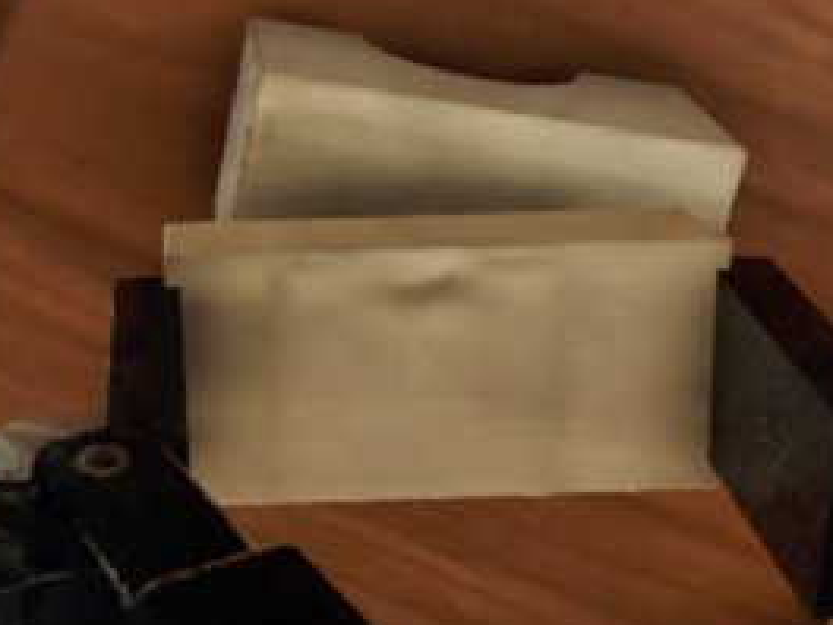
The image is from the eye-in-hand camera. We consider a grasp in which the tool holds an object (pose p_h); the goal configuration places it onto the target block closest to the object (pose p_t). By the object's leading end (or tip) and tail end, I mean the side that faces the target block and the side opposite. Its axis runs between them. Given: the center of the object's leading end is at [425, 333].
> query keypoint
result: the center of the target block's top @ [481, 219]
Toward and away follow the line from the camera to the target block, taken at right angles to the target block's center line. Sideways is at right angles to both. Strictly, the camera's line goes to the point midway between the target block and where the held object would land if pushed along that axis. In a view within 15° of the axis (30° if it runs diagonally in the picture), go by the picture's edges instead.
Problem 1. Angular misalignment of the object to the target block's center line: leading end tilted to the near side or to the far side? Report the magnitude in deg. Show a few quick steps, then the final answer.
If it were straight, the object would be seen about 27° from end-on
It's seen about 19° from end-on
Its tail end leans 27 - 19 = 8° to the near side, so its leading end points to the far side
=> 8 degrees to the far side
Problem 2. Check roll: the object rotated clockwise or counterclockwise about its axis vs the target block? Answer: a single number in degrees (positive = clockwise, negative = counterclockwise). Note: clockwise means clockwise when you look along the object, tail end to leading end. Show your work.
Across its leading end, its midline runs from [168, 341] to [681, 325]
Matched to the target block, that would run from [171, 294] to [674, 372]
So it's rolled about 11° counterclockwise
=> -11
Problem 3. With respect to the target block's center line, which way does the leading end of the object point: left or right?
left
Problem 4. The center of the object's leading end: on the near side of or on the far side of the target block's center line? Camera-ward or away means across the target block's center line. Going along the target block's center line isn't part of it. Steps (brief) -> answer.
Leading end at [425, 333], target block at [481, 219]
Gap along the axis ≈ 14.5 mm
Pushed straight on, it lands at [408, 283]
Its miss has a component of 31.3 px to the far side
Scale that way ≈ 7.34 px/mm
Offset = 31.3 / 7.34 = 4.3 mm
=> far side
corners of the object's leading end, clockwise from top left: [163, 222], [685, 205], [676, 440], [171, 457]
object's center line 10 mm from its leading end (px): [440, 359]
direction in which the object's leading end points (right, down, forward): [-0.03, -0.21, 0.98]
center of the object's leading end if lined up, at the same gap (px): [504, 265]
